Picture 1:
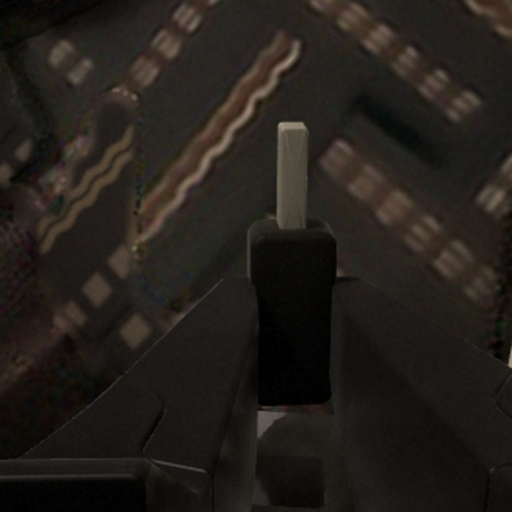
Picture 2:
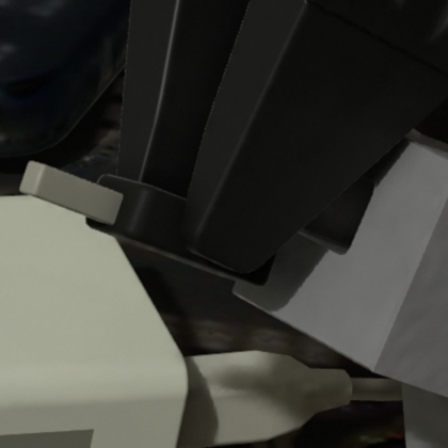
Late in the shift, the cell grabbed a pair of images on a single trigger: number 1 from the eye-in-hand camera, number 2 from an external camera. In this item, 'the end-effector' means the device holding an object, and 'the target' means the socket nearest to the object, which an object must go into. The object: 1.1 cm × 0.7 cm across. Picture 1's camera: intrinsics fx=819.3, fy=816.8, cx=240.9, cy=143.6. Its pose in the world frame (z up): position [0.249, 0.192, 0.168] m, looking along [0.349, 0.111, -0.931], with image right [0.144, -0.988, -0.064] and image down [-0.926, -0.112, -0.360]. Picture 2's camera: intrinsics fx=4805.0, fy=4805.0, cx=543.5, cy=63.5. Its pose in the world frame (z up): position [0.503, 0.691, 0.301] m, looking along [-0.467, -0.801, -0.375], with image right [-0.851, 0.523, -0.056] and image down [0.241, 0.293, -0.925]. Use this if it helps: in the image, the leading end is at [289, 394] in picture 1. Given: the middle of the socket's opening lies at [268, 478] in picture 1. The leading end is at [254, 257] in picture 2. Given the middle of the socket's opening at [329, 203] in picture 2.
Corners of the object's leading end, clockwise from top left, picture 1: [246, 382], [324, 380], [333, 407], [250, 410]
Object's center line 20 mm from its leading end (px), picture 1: [291, 254]
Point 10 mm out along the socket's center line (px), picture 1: [270, 406]
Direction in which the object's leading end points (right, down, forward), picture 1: [0.00, 0.97, 0.23]
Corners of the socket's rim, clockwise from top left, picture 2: [313, 150], [378, 182], [345, 258], [282, 224]
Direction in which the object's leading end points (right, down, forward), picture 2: [0.69, 0.30, 0.66]
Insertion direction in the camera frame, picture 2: [0.70, 0.29, 0.66]
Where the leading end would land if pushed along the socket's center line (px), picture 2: [289, 269]
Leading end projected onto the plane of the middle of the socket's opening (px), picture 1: [288, 435]

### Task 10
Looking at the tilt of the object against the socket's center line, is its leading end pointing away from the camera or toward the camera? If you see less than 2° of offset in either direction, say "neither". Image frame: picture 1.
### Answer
neither

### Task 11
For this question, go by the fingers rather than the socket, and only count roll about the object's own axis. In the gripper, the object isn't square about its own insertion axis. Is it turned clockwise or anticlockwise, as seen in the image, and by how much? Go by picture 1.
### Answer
anticlockwise, 2.2°

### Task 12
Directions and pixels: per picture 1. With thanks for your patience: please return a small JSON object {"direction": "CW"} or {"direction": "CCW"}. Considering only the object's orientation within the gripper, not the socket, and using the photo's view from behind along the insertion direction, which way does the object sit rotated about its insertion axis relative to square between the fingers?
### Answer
{"direction": "CCW"}

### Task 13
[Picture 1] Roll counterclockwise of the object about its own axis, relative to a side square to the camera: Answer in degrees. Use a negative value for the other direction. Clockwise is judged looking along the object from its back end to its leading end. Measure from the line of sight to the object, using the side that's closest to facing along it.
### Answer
7.3

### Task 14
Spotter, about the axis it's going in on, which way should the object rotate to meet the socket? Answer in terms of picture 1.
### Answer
Clockwise

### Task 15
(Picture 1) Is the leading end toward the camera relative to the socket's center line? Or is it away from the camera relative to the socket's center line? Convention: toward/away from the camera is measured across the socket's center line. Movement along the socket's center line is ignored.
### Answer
Away

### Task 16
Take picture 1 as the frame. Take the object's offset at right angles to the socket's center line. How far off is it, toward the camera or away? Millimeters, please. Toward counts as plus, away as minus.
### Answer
-10 mm

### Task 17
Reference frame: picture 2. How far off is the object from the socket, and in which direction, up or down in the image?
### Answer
10 mm down

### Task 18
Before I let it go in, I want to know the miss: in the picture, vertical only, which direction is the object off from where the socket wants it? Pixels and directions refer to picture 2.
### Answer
Down
